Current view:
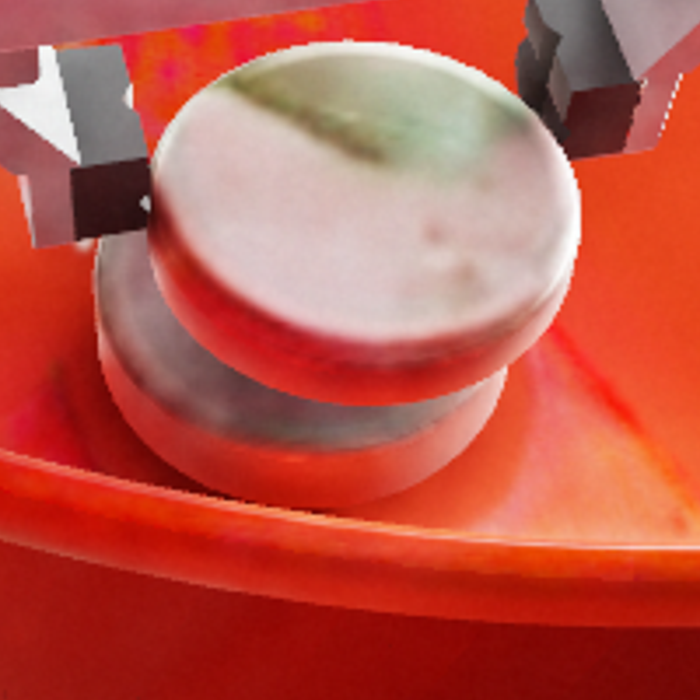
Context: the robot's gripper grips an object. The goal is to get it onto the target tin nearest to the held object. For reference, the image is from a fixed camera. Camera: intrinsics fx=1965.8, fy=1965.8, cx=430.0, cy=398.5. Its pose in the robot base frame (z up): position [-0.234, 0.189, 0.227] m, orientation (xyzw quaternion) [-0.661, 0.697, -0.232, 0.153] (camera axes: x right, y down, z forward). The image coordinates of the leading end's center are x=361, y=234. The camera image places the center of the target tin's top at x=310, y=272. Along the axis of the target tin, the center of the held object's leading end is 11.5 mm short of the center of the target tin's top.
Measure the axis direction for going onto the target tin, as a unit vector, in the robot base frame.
[0.00, 0.00, -1.00]
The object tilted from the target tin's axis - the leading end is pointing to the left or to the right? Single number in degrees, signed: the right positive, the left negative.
1
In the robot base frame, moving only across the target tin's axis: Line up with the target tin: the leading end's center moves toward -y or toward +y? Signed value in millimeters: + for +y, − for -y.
6.0
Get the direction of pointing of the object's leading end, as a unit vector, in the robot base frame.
[-0.05, 0.00, -1.00]
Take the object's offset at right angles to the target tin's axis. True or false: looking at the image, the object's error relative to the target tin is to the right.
True
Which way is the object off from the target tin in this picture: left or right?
right
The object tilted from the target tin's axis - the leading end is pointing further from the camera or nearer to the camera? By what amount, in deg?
nearer, 3 degrees
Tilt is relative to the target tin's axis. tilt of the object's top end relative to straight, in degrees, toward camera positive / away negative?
-3°
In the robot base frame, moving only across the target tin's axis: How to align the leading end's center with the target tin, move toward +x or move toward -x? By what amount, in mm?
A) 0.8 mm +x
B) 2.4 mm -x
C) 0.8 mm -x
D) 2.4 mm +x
D
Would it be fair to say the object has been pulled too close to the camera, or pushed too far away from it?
pulled
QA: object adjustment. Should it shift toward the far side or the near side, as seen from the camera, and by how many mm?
Far side, 1.6 mm
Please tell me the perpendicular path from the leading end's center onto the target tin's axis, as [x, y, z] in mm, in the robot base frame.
[2.4, 6.0, 0.0]
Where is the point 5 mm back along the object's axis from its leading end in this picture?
x=364, y=209
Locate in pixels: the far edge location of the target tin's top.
x=326, y=108
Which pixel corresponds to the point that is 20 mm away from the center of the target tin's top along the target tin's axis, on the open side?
x=316, y=178
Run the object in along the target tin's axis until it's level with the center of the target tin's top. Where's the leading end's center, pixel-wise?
x=356, y=287
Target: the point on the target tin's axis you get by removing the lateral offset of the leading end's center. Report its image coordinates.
x=313, y=220
